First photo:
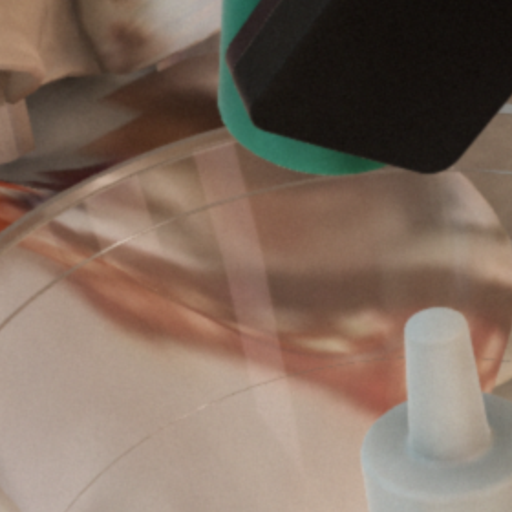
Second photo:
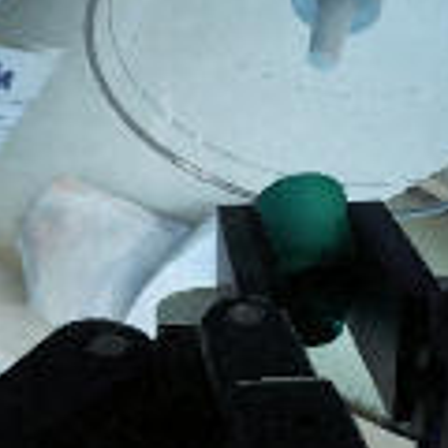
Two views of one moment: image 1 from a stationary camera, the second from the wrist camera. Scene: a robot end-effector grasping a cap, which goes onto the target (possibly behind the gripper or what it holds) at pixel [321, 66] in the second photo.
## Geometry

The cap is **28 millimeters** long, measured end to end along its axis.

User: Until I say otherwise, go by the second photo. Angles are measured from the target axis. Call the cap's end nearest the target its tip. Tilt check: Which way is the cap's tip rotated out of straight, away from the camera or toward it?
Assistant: The tip is rotated 8° away from the camera.
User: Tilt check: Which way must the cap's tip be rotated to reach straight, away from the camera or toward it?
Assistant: The tip must be rotated 8° toward the camera.
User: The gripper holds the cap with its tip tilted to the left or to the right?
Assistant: The tip is tilted to the left.
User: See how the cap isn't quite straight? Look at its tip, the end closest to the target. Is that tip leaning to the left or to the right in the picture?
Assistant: Left
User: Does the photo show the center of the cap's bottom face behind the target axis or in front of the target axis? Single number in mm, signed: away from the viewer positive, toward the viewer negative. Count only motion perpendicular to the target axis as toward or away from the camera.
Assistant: 9
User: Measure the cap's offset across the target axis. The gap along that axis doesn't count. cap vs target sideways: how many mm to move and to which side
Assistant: 1 mm, left
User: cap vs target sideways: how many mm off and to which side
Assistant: 1 mm, right
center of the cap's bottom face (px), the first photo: (323, 112)
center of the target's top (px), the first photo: (434, 313)
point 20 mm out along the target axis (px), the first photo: (415, 129)
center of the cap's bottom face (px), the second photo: (298, 201)
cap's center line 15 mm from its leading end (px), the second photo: (306, 269)
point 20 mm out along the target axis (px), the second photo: (301, 151)
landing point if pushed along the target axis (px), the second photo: (321, 95)
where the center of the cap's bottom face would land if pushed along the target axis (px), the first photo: (354, 346)
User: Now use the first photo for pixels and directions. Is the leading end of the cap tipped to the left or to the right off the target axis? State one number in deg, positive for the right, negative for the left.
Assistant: -12
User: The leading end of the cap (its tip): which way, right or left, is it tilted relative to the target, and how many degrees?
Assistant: Left, 12°
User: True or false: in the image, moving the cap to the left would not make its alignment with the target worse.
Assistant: False
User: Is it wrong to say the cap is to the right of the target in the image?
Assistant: Yes
